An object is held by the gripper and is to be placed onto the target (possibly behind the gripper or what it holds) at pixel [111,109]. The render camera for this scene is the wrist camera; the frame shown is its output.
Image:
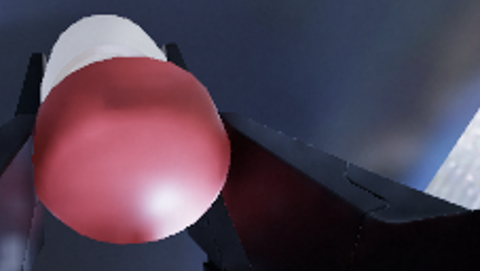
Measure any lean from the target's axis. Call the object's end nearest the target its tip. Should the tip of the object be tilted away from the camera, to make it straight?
Yes

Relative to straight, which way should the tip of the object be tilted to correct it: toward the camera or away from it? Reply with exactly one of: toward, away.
away

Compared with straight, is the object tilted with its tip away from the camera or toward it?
It's tilted with its tip toward the camera.

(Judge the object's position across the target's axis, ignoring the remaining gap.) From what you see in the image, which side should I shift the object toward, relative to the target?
The left

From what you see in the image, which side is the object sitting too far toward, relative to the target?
The right

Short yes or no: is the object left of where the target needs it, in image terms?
No

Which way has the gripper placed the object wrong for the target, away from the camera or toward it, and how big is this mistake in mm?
Away from the camera, 2 mm.
